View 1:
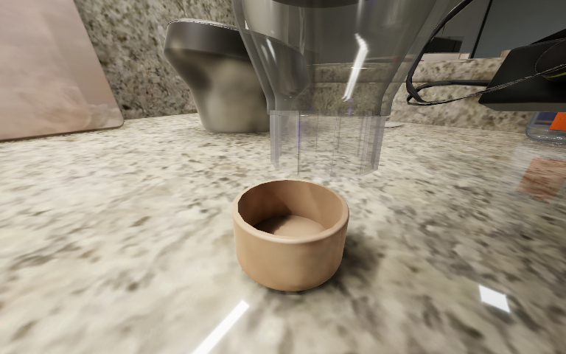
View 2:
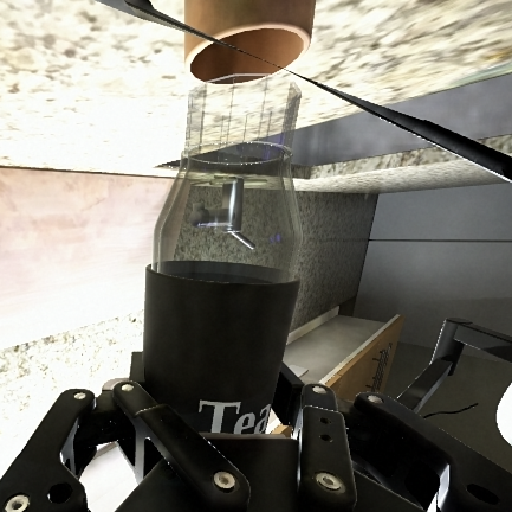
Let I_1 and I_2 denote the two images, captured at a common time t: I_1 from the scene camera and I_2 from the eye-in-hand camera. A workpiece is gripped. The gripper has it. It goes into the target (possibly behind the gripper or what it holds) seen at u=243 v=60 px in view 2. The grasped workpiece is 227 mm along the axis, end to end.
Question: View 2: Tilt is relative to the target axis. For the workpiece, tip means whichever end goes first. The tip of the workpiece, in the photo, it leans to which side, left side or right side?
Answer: right
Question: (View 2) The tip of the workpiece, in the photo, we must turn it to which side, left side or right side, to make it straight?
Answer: left
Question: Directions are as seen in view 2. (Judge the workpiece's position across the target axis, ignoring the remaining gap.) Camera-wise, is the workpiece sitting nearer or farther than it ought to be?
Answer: nearer
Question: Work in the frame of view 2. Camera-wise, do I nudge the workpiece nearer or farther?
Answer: farther
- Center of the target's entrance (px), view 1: [290, 201]
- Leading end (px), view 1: [321, 161]
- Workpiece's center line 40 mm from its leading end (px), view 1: [329, 44]
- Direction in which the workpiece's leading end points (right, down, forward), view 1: [0.00, 0.95, 0.32]
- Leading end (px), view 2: [241, 98]
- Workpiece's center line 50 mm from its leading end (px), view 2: [223, 239]
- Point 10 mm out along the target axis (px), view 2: [242, 92]
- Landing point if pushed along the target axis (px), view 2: [244, 43]
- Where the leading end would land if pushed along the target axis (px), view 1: [318, 196]
